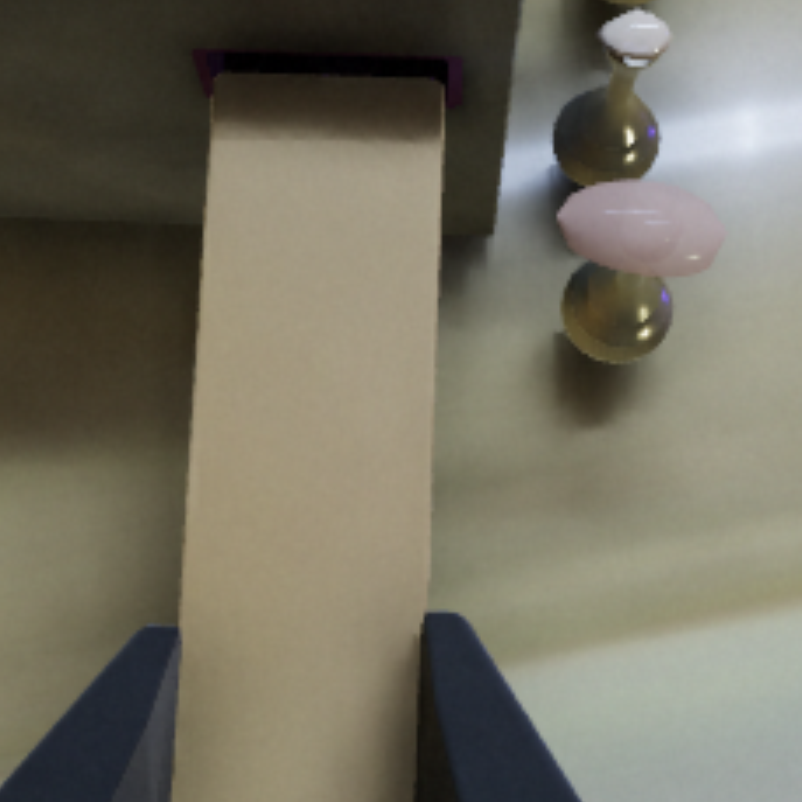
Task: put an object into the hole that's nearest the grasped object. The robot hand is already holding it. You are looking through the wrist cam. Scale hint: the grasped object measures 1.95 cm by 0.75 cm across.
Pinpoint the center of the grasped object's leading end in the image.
(330, 89)

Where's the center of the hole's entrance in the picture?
(329, 78)

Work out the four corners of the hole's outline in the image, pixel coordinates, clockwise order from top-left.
(204, 51), (448, 58), (447, 104), (218, 97)

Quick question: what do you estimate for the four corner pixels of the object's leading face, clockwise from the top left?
(212, 68), (445, 76), (441, 108), (222, 101)

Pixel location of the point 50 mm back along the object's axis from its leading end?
(301, 684)

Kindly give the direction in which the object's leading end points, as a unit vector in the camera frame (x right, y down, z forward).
[0.05, -0.98, 0.19]

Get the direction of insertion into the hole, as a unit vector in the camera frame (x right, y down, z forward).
[0.07, -0.96, 0.28]

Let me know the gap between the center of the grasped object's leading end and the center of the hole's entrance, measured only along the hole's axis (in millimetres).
1.1 mm

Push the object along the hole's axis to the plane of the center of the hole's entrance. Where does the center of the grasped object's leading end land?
(331, 77)

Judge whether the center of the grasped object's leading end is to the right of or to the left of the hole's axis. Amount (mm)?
right, 0.2 mm

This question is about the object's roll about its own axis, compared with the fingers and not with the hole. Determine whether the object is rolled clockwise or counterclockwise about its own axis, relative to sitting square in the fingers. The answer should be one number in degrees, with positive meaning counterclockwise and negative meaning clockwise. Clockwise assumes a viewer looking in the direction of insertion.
2

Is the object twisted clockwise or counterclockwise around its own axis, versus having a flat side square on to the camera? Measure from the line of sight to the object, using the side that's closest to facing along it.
counterclockwise

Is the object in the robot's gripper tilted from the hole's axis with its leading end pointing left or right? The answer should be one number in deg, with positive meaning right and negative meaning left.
-1

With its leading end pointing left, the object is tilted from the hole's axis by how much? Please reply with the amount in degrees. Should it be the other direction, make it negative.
1

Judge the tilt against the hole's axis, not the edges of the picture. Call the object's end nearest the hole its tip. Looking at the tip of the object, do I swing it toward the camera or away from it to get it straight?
Away

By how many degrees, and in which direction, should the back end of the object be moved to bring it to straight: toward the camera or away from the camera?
5°, toward the camera
